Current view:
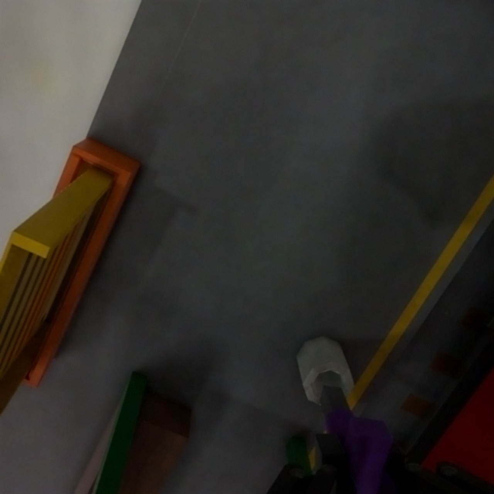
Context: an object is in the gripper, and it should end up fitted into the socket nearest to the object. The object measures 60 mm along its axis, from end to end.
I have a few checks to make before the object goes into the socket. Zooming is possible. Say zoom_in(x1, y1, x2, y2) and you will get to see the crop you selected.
zoom_in(260, 320, 400, 460)
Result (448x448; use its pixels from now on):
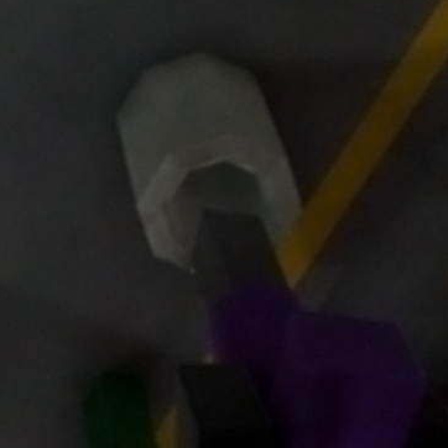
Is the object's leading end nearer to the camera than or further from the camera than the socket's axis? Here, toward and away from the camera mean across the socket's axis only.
nearer
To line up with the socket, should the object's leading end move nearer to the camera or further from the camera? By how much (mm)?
further, 5 mm
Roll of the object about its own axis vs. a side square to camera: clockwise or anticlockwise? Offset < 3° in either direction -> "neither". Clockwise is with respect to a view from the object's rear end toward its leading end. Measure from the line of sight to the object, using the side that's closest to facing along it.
clockwise
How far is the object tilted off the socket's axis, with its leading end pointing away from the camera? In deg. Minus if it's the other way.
6
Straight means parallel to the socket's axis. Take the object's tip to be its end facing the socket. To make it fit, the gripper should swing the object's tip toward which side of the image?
Right
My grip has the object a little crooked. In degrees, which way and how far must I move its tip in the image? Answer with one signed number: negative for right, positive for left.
-2°
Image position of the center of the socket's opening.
(220, 208)
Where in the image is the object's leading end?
(222, 227)
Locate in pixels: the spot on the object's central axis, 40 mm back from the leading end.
(287, 406)
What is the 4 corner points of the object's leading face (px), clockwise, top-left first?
(202, 201), (251, 208), (241, 253), (192, 246)
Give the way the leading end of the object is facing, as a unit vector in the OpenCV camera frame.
[-0.03, -0.23, 0.97]
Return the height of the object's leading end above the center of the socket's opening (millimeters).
11 mm
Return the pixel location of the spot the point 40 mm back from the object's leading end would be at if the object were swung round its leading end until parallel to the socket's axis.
(286, 436)
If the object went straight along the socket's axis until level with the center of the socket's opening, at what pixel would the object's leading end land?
(208, 182)
